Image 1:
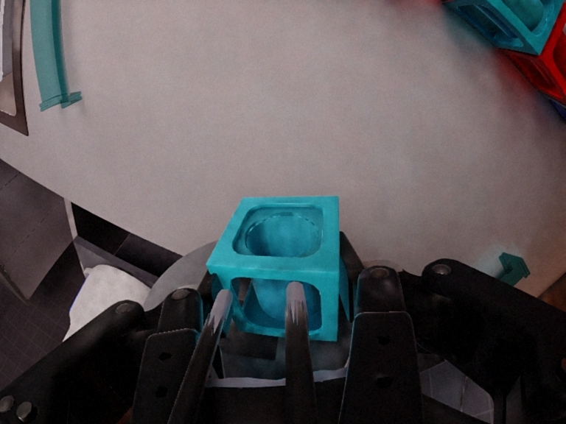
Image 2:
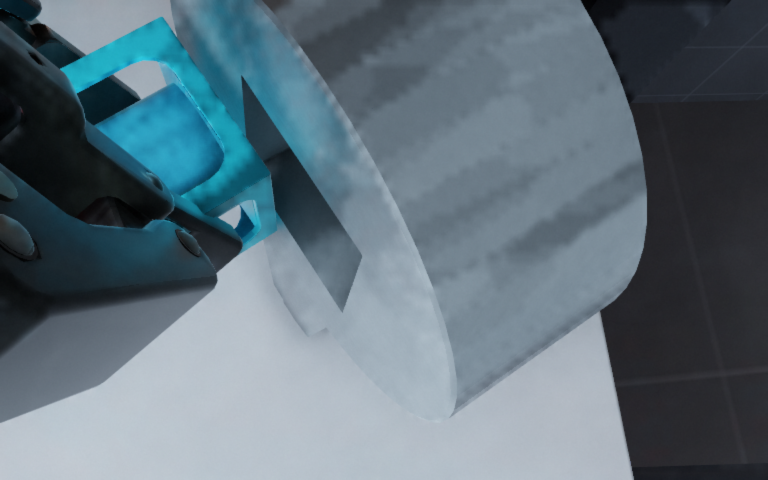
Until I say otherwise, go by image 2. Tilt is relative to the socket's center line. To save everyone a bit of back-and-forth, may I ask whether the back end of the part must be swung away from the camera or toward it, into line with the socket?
Toward
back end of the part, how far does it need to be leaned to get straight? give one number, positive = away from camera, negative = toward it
-3°
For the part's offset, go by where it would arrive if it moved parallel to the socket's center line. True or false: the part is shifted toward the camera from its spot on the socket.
False
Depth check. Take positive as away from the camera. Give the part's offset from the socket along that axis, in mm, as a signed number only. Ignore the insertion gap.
+18
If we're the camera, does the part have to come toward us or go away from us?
toward us
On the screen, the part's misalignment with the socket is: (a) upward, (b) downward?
(a) upward
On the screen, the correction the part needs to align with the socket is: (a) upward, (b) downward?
(b) downward
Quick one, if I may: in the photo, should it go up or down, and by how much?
Down, 23 mm
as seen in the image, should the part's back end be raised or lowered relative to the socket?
it should be raised.
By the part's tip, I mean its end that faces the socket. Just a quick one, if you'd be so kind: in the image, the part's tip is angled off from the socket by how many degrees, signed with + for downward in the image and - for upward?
-3°
